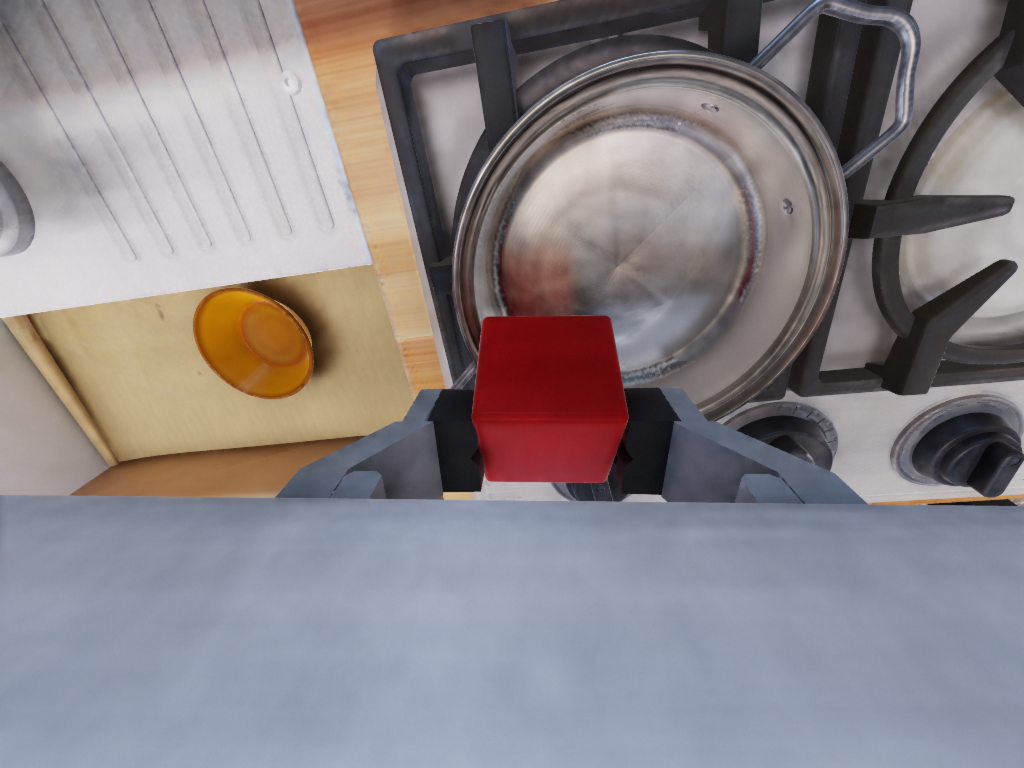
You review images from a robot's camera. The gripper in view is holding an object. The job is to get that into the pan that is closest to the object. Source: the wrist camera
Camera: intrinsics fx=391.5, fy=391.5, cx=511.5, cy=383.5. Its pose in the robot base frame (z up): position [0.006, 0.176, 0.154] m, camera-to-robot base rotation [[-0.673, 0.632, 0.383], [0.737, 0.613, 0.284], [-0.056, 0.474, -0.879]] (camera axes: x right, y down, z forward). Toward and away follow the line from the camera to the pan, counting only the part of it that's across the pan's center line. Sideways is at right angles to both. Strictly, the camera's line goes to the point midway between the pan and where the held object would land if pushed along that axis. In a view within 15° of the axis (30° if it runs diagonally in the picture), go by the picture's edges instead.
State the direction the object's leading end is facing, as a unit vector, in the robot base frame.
[-0.29, -0.29, -0.91]
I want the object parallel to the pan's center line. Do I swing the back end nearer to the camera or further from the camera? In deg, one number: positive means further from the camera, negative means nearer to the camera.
-23
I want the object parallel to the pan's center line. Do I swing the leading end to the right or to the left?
left
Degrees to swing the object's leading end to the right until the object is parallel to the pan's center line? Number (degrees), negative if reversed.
-8
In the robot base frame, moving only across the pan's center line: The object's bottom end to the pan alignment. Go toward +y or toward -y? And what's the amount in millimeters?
8.0 mm +y
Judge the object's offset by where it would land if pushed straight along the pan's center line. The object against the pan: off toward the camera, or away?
away
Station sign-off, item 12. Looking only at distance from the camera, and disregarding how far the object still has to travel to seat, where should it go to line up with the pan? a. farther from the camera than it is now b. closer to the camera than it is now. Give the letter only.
b
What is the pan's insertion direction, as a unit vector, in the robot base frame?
[0.00, 0.00, -1.00]
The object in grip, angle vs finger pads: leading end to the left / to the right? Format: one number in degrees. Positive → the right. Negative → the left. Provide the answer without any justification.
0
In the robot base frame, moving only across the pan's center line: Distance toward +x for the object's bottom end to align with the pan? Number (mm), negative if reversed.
-26.9
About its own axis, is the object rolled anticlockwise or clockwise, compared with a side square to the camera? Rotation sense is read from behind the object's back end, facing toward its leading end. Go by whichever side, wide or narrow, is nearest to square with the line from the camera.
clockwise
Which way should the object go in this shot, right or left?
It should go right.
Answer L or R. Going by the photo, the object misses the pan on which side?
L
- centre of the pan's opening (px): (638, 291)
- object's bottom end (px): (544, 355)
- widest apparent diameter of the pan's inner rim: 408 px
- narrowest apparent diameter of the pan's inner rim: 351 px
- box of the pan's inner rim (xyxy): [458, 60, 840, 438]
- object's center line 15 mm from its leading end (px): (546, 403)
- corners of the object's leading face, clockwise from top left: (481, 313), (611, 311), (595, 389), (492, 390)
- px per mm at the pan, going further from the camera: 3.6
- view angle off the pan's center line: 20°
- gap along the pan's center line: 10.2 mm
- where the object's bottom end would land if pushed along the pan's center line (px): (544, 340)
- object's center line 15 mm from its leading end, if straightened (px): (545, 383)
